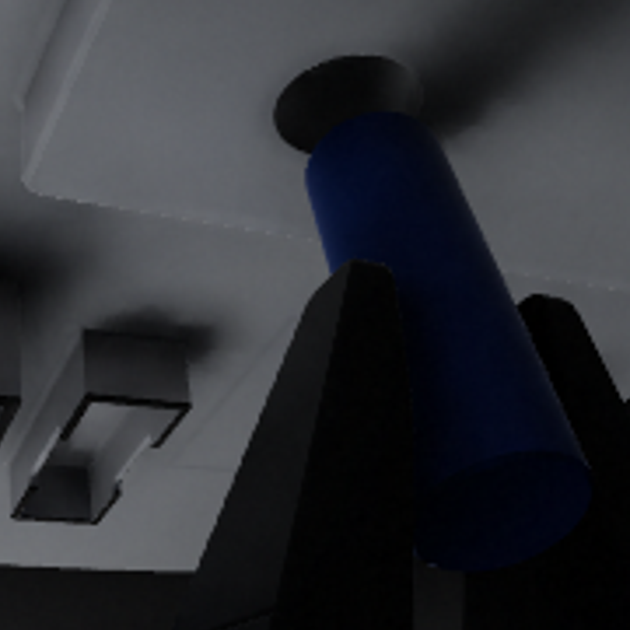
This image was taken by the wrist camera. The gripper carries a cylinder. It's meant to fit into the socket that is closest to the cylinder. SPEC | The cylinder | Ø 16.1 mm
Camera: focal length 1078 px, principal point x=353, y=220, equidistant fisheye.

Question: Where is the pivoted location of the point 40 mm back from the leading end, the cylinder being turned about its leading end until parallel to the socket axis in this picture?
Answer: x=455, y=494

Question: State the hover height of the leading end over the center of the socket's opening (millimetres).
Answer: 5 mm

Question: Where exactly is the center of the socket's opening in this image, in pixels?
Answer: x=349, y=109

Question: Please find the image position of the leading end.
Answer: x=374, y=168

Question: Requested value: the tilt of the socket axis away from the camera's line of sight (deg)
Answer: 49°

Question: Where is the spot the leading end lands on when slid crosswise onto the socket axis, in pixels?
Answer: x=357, y=140

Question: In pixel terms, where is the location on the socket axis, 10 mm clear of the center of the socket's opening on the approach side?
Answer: x=366, y=177

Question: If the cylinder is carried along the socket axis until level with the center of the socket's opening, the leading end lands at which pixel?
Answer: x=366, y=137

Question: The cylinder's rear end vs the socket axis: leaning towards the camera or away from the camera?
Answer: Towards

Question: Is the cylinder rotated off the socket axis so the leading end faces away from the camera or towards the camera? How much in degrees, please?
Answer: Away, 15°

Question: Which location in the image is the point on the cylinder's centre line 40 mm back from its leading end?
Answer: x=472, y=433

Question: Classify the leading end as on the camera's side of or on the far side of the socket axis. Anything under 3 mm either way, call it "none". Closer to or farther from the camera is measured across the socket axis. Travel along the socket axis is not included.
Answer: Far side

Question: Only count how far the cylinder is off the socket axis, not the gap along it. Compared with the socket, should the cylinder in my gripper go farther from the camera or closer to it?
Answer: It should go closer to the camera.
